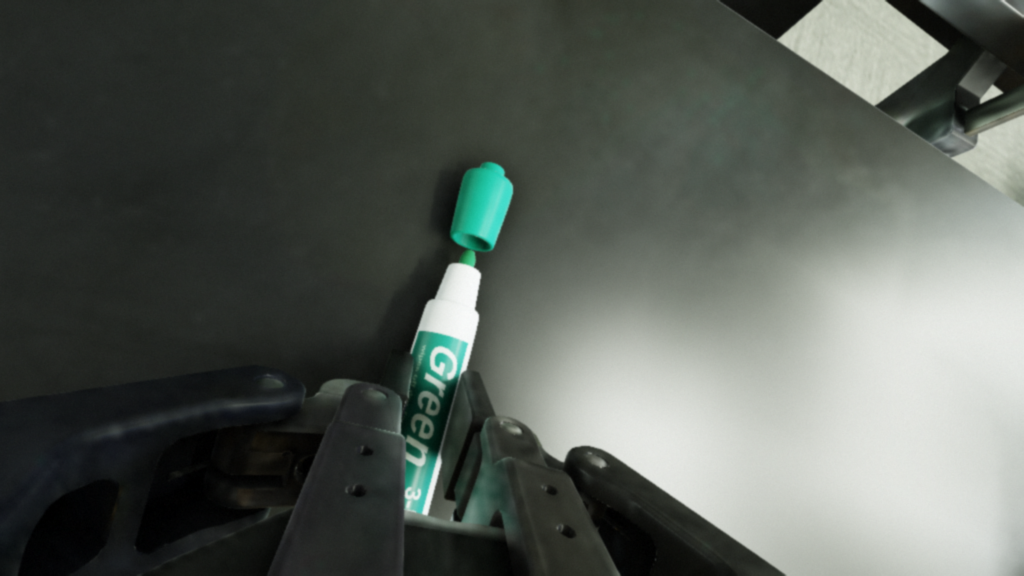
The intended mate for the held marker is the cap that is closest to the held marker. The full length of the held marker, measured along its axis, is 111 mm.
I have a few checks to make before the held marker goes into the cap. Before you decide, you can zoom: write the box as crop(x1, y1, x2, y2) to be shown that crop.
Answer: crop(390, 210, 570, 390)
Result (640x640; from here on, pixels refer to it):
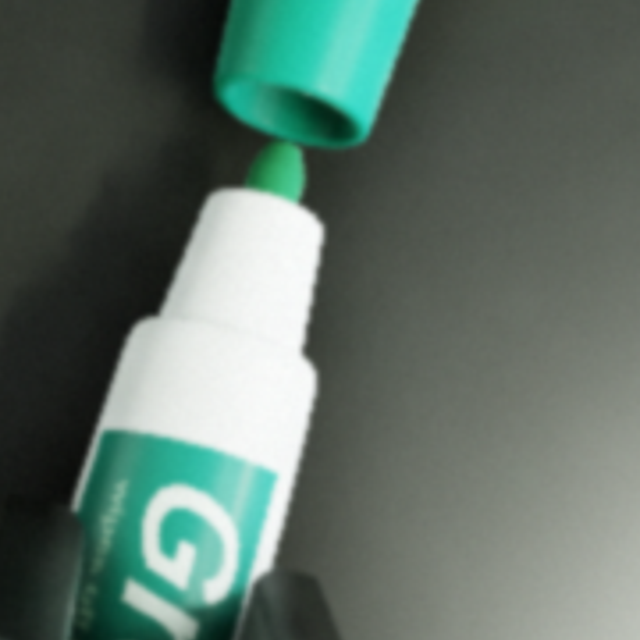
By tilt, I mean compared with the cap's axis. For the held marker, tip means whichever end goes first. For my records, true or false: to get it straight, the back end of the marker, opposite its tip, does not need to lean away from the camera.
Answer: False
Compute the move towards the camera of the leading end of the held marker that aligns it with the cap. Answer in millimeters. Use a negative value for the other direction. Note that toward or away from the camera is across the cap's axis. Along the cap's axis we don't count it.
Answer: -2.4
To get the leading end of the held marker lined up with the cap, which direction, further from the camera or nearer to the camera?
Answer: Further
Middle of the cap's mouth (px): (290, 114)
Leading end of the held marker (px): (285, 146)
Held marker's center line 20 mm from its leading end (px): (228, 342)
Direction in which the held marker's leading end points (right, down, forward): [0.22, -0.91, 0.34]
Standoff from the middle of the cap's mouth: 4.1 mm
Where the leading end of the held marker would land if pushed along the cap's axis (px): (297, 107)
